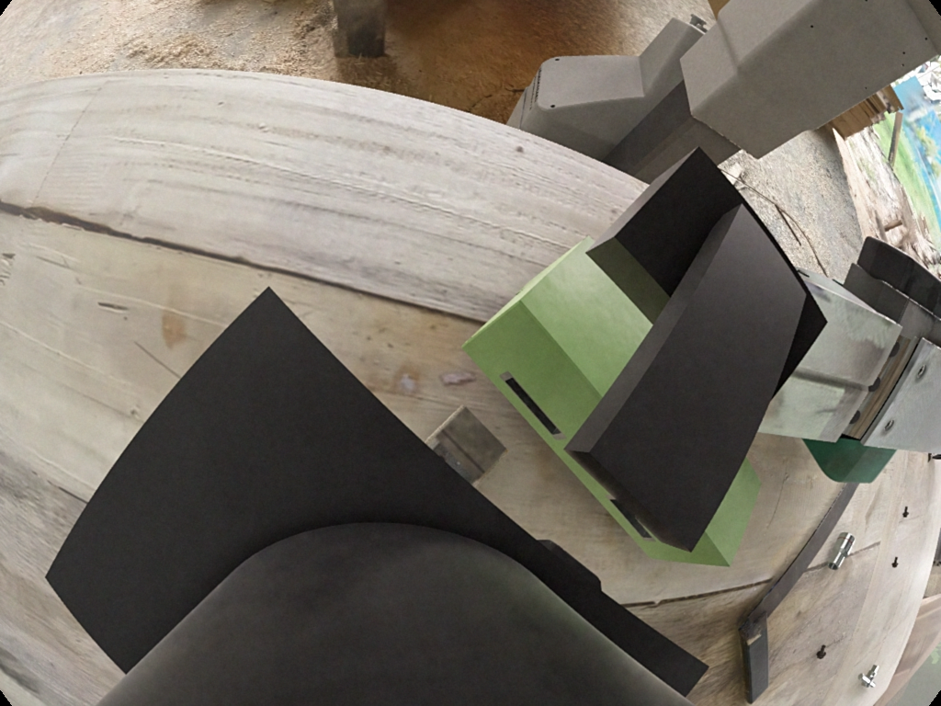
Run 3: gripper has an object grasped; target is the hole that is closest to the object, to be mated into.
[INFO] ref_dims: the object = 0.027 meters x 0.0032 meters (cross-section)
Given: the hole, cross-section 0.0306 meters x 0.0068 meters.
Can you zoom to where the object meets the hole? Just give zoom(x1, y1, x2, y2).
zoom(400, 310, 590, 500)
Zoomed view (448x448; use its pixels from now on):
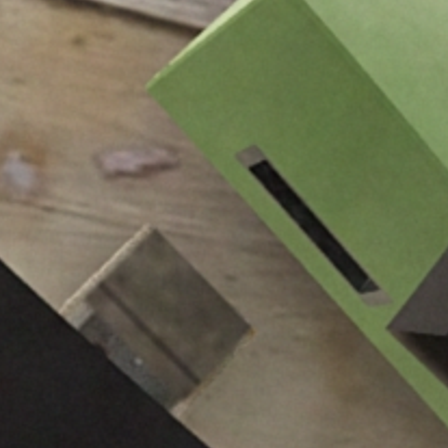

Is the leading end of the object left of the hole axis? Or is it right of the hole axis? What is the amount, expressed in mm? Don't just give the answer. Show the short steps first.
Leading end at (202, 277), hole at (314, 229)
Gap along the axis ≈ 15.9 mm
Pushed straight in, it lands at (257, 217)
Its miss has a component of 51.3 px left
Scale that way ≈ 5.69 px/mm
Offset = 51.3 / 5.69 = 9.0 mm
=> left, 9.0 mm

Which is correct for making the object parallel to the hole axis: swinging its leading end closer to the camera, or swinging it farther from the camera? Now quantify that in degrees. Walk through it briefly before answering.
If it were straight, the object would be seen about 68° from end-on
It's seen about 72° from end-on
Its rear end leans 72 - 68 = 4° farther from the camera, so its leading end points closer to the camera
=> farther, 4 degrees

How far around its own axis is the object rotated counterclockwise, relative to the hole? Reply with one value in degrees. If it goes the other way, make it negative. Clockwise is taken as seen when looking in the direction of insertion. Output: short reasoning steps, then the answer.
Across its leading end, its midline runs from (148, 222) to (255, 332)
Matched to the hole, that would run from (150, 221) to (252, 332)
So it's rolled about 6° counterclockwise
=> 6

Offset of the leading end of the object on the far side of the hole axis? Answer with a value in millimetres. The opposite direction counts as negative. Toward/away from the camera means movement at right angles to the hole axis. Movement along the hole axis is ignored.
10.7

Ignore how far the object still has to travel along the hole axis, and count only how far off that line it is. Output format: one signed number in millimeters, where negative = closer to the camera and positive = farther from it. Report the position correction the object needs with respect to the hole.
-10.7
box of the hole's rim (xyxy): [246, 158, 381, 294]
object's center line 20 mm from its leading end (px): (123, 359)
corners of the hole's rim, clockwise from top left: (246, 167), (265, 158), (381, 290), (359, 294)
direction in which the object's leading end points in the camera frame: [0.67, -0.62, 0.40]
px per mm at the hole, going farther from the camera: 2.8
